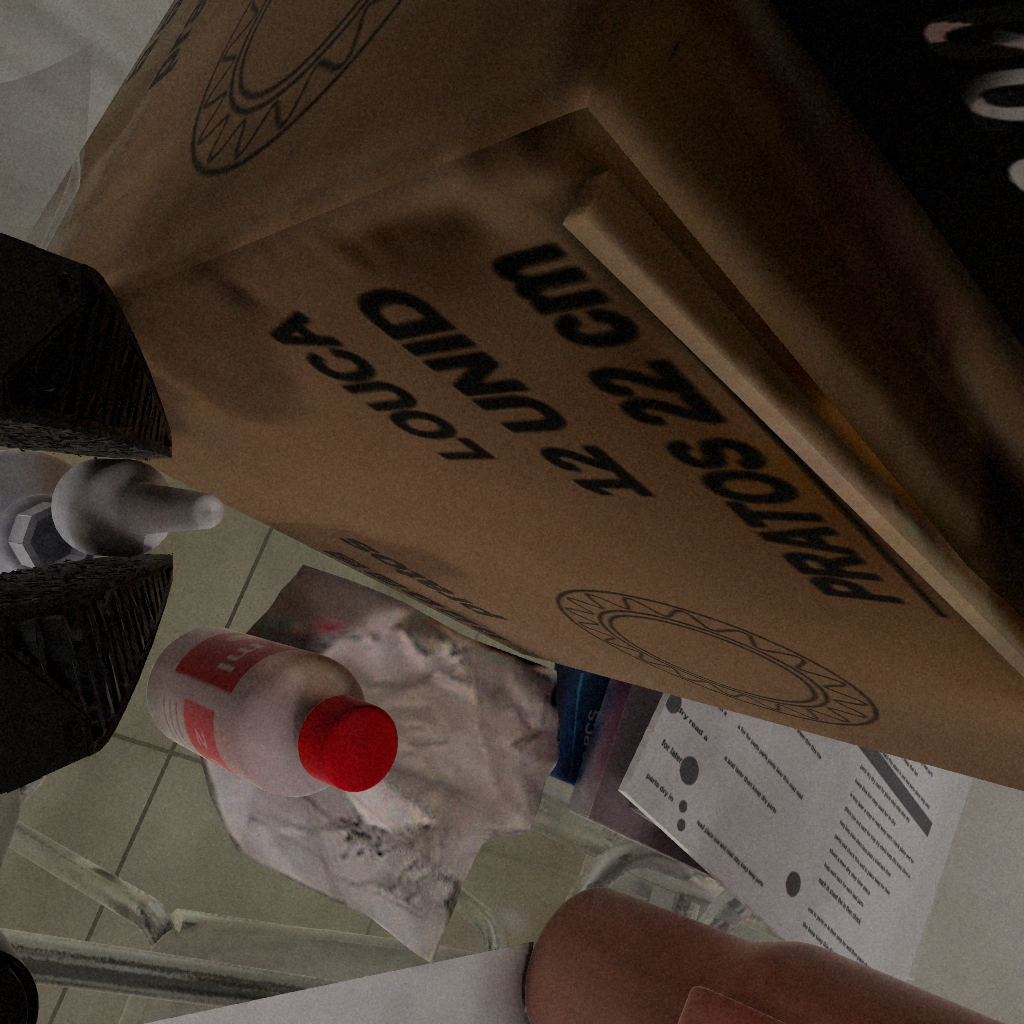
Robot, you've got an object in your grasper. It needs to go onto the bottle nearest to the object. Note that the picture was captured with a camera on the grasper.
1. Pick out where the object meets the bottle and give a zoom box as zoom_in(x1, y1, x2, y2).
zoom_in(0, 350, 340, 690)
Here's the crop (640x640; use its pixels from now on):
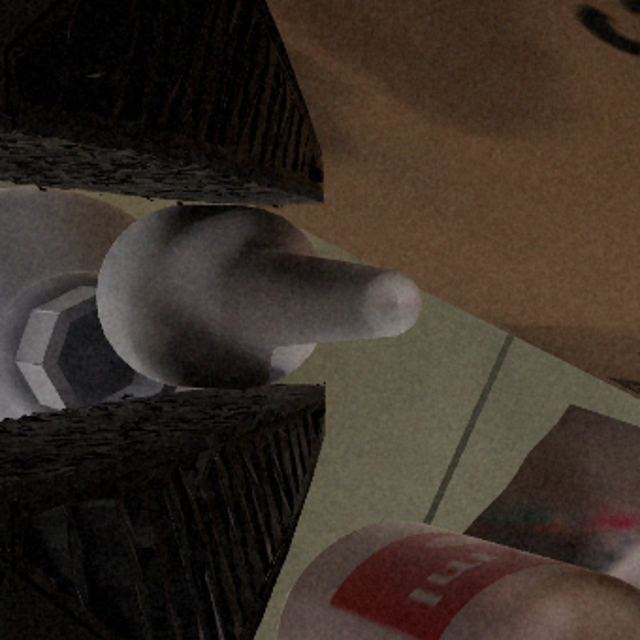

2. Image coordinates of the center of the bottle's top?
(116, 357)

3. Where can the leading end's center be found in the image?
(185, 295)

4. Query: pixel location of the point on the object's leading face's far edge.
(271, 306)

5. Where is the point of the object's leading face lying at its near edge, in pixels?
(92, 283)

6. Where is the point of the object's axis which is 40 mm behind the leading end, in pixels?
(383, 302)

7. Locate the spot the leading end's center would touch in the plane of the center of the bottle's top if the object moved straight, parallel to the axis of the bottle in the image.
(168, 294)

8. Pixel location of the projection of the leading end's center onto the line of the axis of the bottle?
(132, 359)

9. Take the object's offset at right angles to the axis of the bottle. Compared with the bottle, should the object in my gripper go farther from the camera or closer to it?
It should go closer to the camera.

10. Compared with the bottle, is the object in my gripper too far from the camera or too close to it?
It's too far from the camera.

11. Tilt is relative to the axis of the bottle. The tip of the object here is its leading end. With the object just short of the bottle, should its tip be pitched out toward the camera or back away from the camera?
Back away from the camera

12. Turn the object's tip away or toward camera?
away

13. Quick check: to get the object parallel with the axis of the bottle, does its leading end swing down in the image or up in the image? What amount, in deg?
Up, 1 deg

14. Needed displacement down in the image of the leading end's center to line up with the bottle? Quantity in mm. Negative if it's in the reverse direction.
7.3
